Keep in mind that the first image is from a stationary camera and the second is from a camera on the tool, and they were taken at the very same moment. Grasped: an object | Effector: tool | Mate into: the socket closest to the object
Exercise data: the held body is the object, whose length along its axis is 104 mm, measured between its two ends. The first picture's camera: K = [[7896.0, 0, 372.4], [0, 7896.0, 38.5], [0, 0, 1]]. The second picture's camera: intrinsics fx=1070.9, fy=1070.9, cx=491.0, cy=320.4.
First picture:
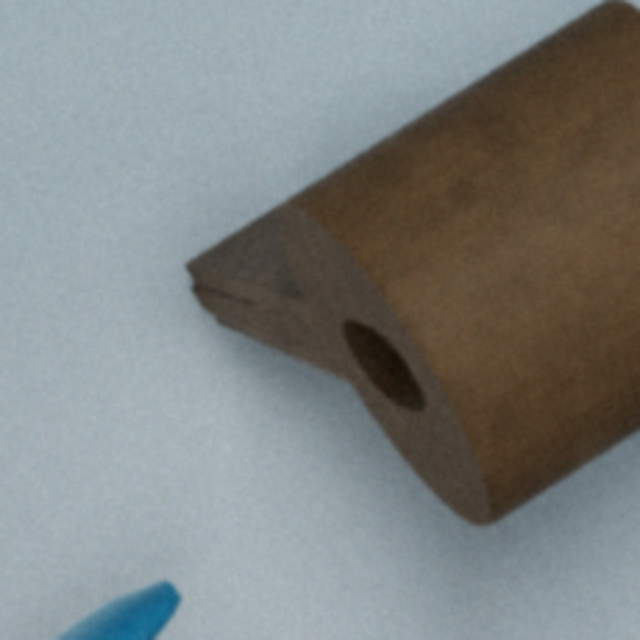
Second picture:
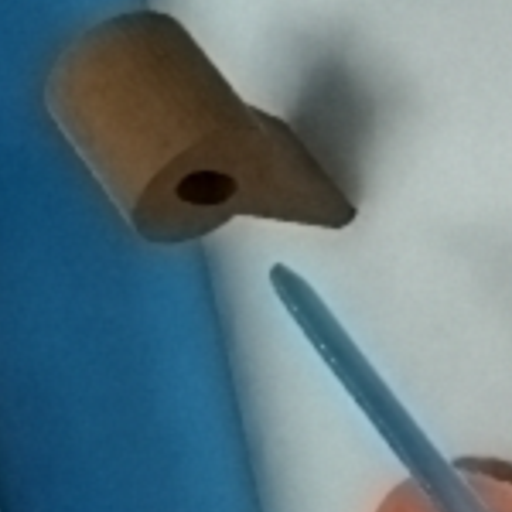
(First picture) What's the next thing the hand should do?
Tilt the object's back end 3° toward the top of the picture and 4° to the far side, pivoting on its leading end. Move the object 6.4 mm toward the top of the picture and 5.5 mm to the far side. Then slide it straight in.
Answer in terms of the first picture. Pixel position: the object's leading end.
(172, 591)
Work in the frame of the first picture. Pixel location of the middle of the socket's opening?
(383, 365)
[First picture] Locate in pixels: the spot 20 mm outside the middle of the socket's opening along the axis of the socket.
(185, 491)
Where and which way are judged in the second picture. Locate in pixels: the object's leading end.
(277, 267)
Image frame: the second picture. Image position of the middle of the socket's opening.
(207, 188)
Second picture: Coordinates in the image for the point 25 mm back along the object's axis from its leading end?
(353, 366)
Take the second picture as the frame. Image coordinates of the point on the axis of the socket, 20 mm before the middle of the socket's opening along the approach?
(263, 262)
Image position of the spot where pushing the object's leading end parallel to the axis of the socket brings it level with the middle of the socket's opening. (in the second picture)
(200, 165)
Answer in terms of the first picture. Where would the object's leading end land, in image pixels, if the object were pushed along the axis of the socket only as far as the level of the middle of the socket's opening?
(435, 423)
